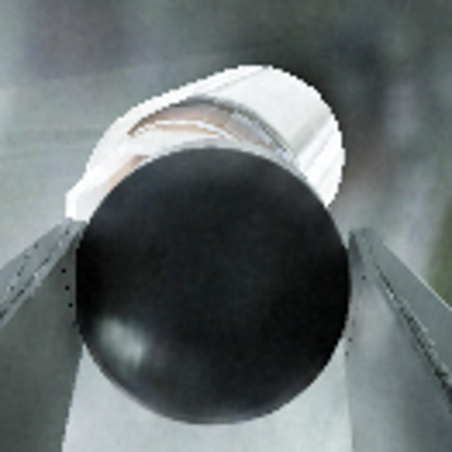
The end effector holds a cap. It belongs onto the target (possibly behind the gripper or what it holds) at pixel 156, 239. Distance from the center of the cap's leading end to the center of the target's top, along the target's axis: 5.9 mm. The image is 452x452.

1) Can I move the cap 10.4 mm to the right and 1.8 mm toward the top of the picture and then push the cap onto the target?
No. That move goes the wrong way. Tilt the cap's rear end 10 degrees to the left and 5 degrees toward the bottom of the picture, pivoting on its leading end. Shift the cap 10.4 mm to the left and 1.8 mm toward the top of the picture. Then slide it straight on.

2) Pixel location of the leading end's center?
x=215, y=263

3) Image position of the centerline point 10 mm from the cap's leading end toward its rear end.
x=213, y=275

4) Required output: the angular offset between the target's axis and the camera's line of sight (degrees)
20

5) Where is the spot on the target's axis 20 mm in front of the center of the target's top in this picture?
x=118, y=273

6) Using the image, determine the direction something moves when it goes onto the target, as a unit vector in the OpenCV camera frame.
[0.18, -0.07, 0.98]

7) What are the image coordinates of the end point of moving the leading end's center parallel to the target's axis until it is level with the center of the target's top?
x=223, y=253

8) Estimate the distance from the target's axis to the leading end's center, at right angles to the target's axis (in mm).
10.6
